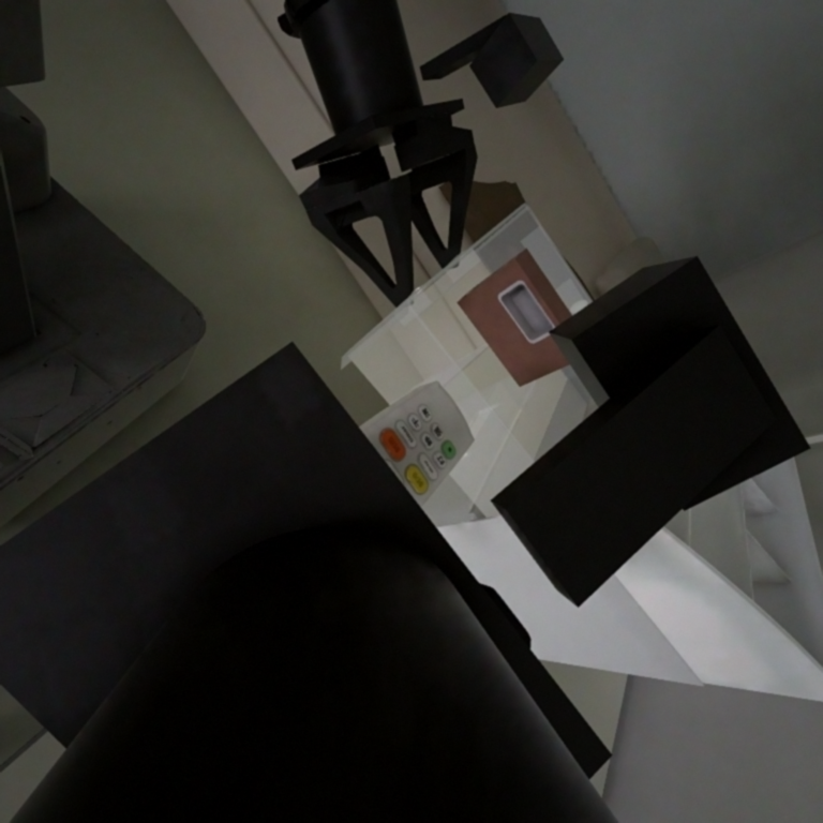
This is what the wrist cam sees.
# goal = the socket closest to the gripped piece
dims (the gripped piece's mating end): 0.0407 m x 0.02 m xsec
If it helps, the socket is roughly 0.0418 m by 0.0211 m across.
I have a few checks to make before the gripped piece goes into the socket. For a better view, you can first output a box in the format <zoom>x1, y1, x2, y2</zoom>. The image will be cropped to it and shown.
<zoom>280, 210, 610, 540</zoom>
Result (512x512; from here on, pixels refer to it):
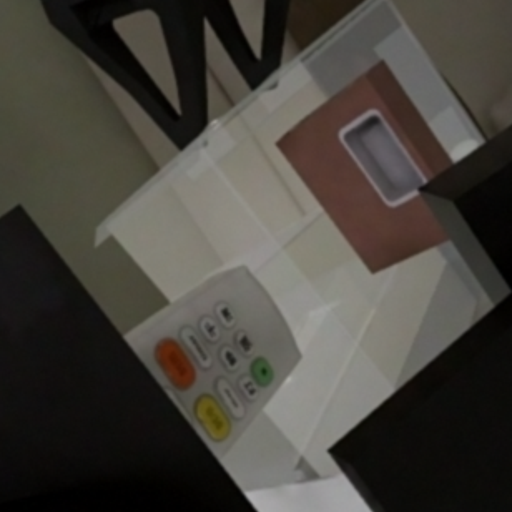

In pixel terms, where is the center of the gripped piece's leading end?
(263, 311)

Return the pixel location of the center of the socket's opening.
(382, 160)

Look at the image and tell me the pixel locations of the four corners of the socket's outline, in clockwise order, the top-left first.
(340, 136), (376, 112), (426, 184), (389, 204)

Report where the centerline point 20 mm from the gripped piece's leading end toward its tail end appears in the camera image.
(226, 345)

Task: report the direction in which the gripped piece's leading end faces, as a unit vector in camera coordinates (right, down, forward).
[0.65, -0.56, 0.51]

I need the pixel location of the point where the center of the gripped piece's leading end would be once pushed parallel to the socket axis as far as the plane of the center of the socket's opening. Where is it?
(379, 157)

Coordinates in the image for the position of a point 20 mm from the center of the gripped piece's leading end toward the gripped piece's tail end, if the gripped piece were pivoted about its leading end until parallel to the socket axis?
(236, 346)

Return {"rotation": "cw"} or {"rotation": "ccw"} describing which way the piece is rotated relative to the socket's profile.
{"rotation": "cw"}

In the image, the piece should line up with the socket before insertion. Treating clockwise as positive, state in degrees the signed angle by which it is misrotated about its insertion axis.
+5.1°

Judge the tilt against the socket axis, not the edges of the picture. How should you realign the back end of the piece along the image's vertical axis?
Tilt it up

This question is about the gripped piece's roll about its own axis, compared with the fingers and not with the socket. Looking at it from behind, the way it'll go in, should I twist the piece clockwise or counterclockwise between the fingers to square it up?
counterclockwise

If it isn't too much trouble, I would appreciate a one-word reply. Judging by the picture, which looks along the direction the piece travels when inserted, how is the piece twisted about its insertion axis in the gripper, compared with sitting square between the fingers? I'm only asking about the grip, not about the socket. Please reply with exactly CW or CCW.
CW

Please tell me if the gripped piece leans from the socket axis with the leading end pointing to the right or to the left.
right

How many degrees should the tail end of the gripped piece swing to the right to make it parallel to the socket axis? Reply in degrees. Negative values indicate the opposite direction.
11.3

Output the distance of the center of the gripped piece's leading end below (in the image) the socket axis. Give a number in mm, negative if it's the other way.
-1

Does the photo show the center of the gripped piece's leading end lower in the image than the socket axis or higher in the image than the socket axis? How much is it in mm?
1 mm higher

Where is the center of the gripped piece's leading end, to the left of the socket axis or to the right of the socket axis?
left

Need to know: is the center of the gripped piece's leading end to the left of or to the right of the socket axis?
left

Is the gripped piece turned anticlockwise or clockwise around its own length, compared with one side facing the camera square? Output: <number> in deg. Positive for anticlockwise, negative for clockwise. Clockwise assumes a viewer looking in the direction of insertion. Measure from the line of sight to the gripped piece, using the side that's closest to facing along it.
-19.2
